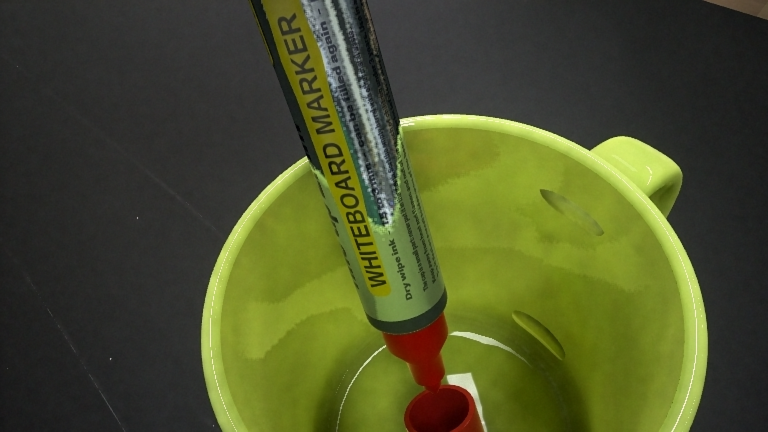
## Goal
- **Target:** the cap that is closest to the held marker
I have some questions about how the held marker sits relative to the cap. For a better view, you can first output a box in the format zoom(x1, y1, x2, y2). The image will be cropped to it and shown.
zoom(360, 262, 530, 432)
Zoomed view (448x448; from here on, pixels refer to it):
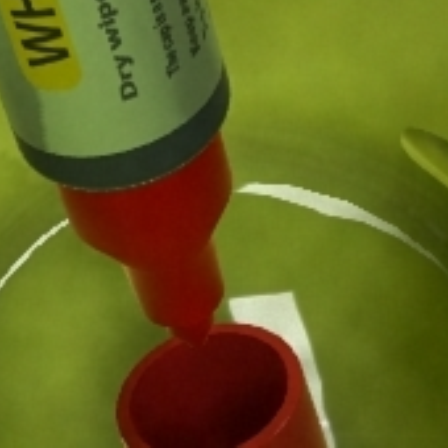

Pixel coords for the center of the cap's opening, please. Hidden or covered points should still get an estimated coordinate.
(207, 391)

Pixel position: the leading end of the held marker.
(198, 343)

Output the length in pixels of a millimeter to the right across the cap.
10.9

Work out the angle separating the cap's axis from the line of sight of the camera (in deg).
48°

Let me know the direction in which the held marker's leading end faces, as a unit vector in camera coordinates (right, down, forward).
[0.27, 0.84, 0.48]

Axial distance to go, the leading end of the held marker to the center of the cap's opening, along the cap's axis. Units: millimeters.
6.8 mm

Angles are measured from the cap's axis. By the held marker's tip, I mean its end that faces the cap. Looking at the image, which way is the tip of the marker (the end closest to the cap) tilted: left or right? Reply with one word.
left

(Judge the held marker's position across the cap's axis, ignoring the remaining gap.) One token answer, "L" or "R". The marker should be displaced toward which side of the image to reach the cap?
L

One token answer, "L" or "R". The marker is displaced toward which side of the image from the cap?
R

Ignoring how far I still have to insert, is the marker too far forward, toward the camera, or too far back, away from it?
It's too far forward.

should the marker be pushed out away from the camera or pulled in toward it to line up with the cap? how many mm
pushed out away from the camera, 1.5 mm

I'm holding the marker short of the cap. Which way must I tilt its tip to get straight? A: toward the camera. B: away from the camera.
A

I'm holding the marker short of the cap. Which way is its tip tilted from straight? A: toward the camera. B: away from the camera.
B
